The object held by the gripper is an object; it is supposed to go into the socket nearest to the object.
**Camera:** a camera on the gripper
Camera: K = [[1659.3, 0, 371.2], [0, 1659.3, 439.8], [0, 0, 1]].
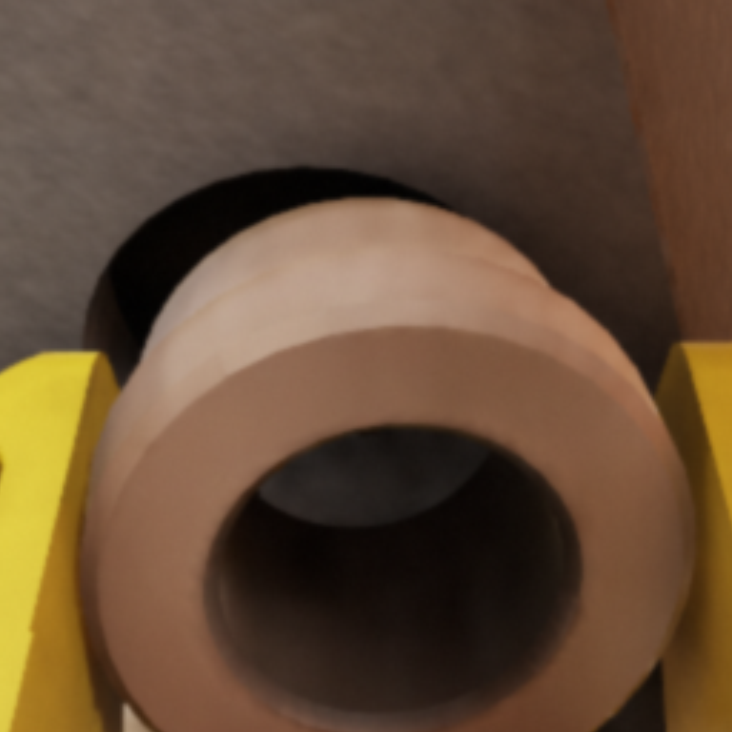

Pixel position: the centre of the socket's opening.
(313, 371)
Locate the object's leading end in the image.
(359, 397)
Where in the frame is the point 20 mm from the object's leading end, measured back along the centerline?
(390, 568)
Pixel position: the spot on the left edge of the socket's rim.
(81, 358)
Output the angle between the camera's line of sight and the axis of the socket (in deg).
36 degrees
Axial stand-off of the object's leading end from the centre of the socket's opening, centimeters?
0.65 cm
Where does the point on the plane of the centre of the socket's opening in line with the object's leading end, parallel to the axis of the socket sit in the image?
(361, 342)
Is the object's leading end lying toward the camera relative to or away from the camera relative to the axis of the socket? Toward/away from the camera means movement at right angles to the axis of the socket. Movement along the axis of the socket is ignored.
Toward
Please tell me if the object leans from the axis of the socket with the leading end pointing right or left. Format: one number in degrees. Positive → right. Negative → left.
-6
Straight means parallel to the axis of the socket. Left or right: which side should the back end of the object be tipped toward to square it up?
Left
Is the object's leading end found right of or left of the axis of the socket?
Right
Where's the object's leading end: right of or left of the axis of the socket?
Right
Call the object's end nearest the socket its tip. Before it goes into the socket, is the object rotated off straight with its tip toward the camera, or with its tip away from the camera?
It's rotated with its tip away from the camera.
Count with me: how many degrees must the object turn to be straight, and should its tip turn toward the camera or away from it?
8 degrees, toward the camera.
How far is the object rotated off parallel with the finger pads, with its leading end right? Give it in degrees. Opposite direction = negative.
-6
